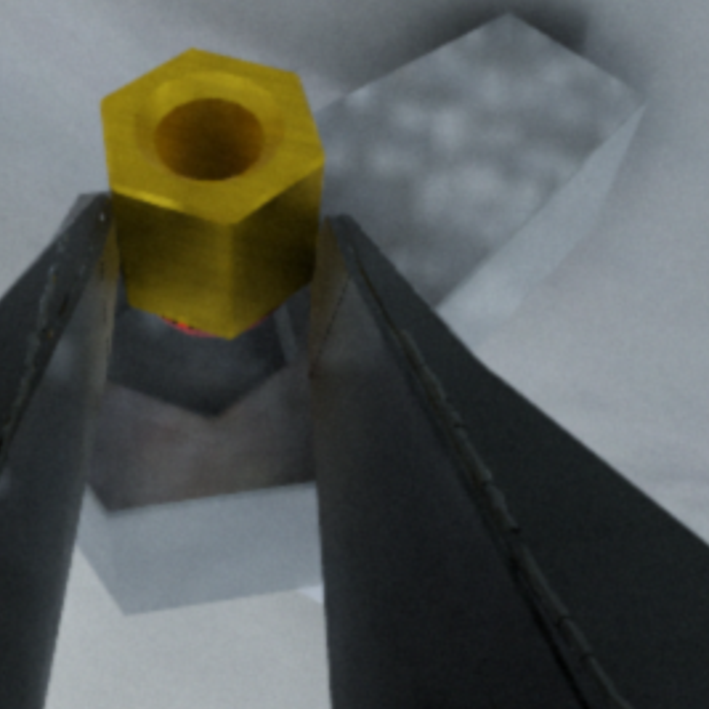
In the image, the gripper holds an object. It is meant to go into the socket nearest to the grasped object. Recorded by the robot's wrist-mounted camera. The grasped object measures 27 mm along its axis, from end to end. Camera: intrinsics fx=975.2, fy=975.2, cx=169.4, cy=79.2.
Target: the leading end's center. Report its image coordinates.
[213, 272]

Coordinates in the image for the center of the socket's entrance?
[194, 318]

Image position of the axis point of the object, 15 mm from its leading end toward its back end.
[211, 197]

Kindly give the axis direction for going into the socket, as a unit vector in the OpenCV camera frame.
[0.03, 0.72, 0.70]

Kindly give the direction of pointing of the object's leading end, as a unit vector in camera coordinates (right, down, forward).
[0.05, 0.71, 0.71]

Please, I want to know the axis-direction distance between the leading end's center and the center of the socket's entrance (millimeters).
7.3 mm

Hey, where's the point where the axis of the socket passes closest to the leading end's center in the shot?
[193, 285]

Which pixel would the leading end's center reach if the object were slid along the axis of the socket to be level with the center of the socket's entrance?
[213, 305]

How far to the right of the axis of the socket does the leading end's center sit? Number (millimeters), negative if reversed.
2.4

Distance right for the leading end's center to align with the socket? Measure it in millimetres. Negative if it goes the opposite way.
-2.4

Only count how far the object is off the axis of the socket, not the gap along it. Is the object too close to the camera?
No.

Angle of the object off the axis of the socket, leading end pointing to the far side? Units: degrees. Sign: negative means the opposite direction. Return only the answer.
1
